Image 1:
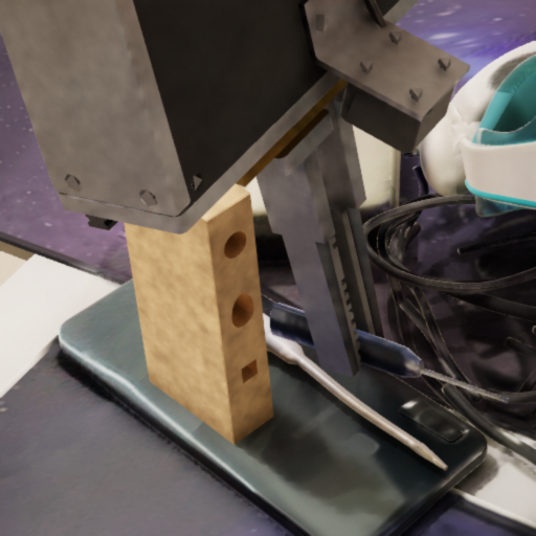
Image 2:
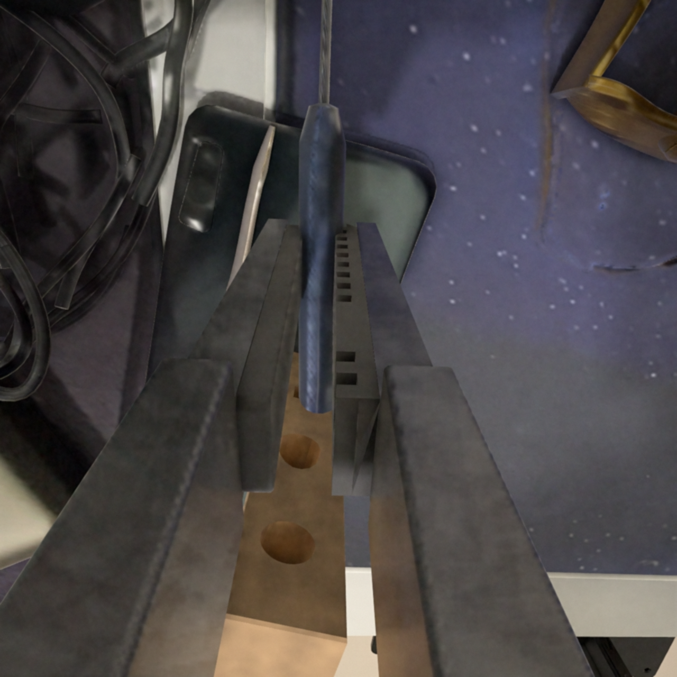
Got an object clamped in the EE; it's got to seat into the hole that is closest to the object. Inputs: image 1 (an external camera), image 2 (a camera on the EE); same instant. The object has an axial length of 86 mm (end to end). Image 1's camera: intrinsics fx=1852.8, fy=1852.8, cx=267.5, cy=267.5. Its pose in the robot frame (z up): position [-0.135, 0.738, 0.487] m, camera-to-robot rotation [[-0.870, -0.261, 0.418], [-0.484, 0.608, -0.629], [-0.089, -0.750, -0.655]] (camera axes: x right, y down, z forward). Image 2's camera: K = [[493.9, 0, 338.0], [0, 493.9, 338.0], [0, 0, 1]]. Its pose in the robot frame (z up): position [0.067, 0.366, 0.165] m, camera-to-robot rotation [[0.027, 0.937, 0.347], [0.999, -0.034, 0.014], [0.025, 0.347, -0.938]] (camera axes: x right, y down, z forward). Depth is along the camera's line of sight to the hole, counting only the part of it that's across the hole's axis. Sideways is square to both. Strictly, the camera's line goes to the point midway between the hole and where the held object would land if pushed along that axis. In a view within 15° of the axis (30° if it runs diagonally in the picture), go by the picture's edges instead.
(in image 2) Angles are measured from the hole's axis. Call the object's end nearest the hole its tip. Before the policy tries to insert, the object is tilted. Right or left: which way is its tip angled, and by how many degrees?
Right, 14 degrees
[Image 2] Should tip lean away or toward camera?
toward
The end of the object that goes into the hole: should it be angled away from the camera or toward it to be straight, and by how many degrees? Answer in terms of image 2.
Toward the camera, 3°
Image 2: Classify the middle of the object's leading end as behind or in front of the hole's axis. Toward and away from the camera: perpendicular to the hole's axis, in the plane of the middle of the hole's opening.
In front
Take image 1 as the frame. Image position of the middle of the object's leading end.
(275, 317)
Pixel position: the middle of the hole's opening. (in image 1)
(242, 310)
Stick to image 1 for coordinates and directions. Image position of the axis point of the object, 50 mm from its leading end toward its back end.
(407, 362)
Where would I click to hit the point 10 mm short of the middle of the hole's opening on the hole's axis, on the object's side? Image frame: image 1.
(262, 323)
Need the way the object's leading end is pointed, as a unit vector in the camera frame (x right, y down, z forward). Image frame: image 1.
[-0.84, -0.27, 0.47]
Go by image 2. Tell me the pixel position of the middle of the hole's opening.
(299, 450)
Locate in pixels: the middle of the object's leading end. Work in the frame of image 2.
(319, 400)
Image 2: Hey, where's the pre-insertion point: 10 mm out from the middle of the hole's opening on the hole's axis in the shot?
(310, 413)
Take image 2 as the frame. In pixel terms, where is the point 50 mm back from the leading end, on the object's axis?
(324, 135)
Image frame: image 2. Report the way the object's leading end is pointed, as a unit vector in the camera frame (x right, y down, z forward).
[-0.03, 0.93, 0.37]
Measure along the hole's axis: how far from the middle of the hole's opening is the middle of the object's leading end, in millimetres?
17.0 mm
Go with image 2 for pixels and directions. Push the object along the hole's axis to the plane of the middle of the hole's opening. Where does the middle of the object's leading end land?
(298, 469)
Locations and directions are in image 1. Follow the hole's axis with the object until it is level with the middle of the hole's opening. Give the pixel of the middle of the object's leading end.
(240, 294)
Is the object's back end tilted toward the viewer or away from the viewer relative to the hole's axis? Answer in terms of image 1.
Away
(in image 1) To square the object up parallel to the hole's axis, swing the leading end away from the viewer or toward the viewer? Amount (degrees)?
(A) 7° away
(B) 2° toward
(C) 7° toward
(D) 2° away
A
